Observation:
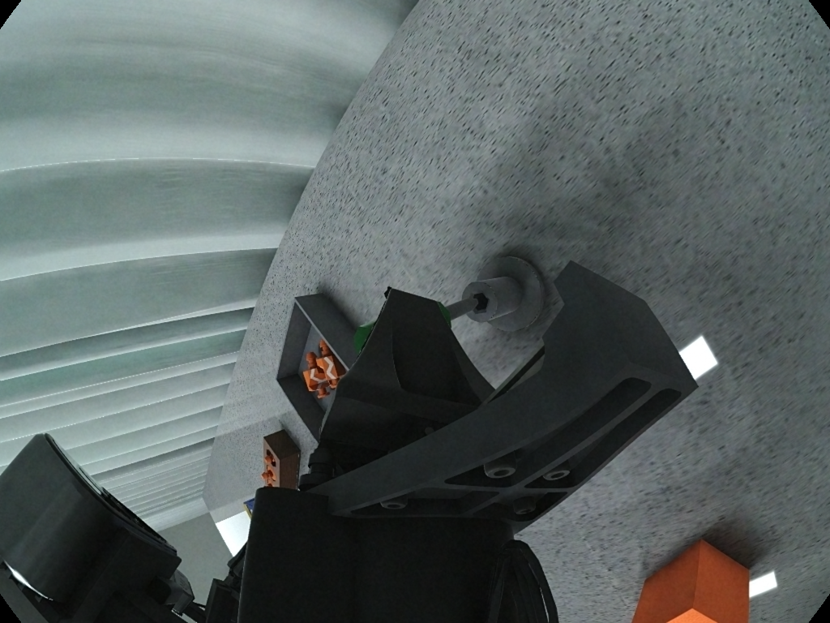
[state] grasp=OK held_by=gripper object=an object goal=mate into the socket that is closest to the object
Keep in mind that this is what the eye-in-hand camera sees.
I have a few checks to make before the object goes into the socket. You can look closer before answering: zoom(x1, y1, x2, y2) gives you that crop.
zoom(420, 260, 520, 360)
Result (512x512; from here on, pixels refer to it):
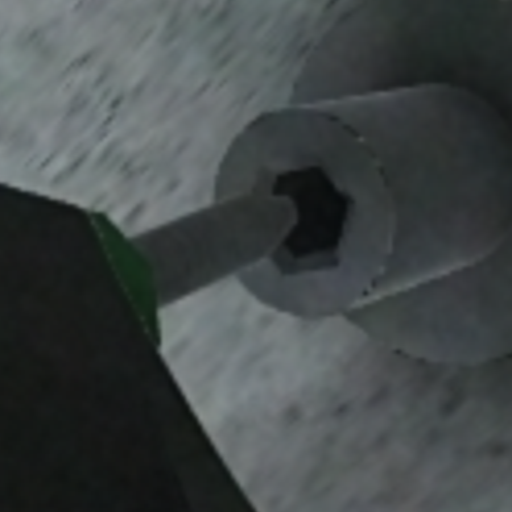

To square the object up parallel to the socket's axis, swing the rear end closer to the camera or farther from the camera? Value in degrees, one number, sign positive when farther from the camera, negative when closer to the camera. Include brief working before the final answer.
If it were straight, the object would be seen about 32° from end-on
It's seen about 36° from end-on
Its rear end leans 36 - 32 = 4° farther from the camera, so its leading end points closer to the camera
Answer: -4

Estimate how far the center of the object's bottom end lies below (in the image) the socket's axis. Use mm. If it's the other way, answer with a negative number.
-0.6

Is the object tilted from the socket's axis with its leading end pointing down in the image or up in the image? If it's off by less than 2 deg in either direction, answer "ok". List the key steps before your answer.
Leading end at [286, 211]
20 mm back along its center line: [168, 262]
If it were straight, that would be at [175, 240]
The difference has a component of 20.1 px down in the image
At about 10.99 px/mm, that's 20.1 / 10.99 = 1.8 mm
Its rear end leans asin(1.8 / 20) = 5° that way, so its leading end points up in the image
Answer: up

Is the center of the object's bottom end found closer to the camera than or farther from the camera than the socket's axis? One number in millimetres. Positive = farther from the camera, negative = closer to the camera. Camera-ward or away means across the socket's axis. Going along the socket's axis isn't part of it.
-1.9

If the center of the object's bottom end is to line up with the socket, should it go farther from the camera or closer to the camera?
farther
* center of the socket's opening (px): [299, 213]
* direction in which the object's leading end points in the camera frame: [0.68, -0.26, 0.69]
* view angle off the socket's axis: 31 deg
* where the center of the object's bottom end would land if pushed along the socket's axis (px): [313, 204]
